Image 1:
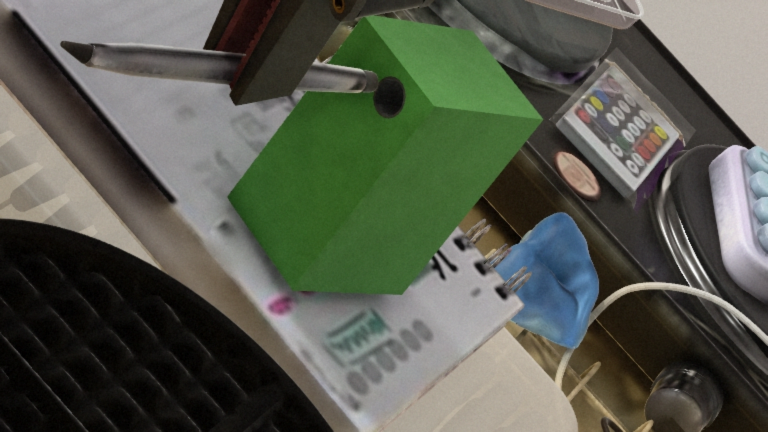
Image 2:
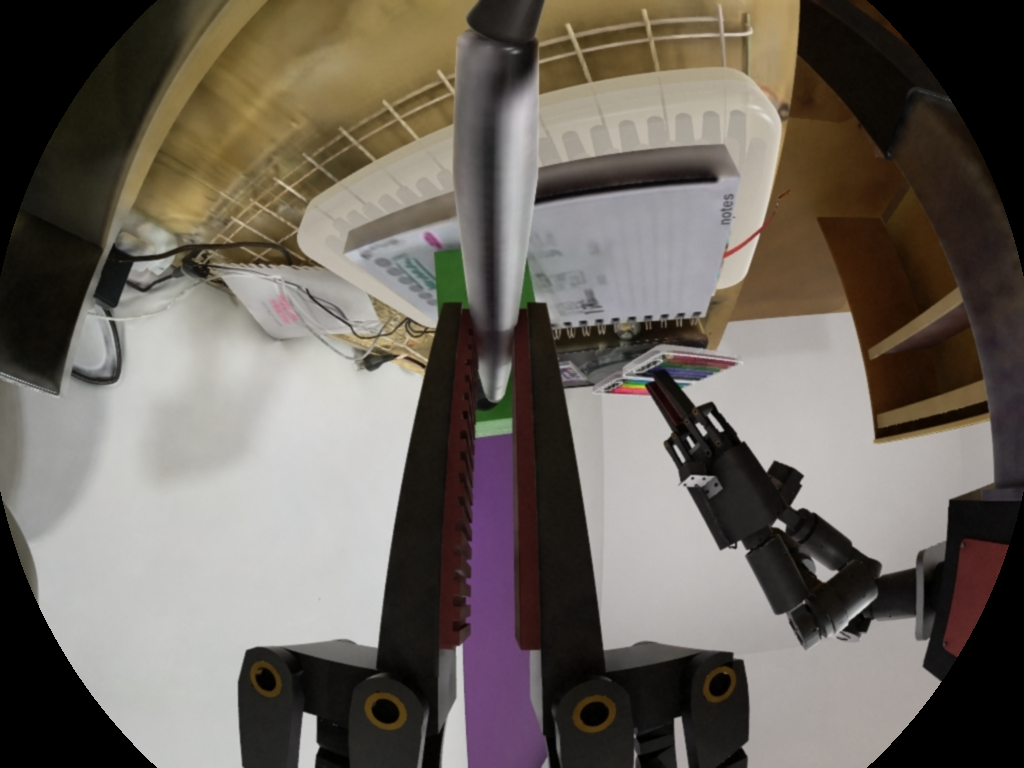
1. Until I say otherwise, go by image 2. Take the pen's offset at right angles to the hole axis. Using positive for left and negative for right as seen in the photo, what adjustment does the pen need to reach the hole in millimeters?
+4.7 mm

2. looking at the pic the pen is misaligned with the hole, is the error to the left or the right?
to the right

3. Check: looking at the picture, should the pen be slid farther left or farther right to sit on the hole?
Farther left

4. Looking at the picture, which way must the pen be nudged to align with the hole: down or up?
Up
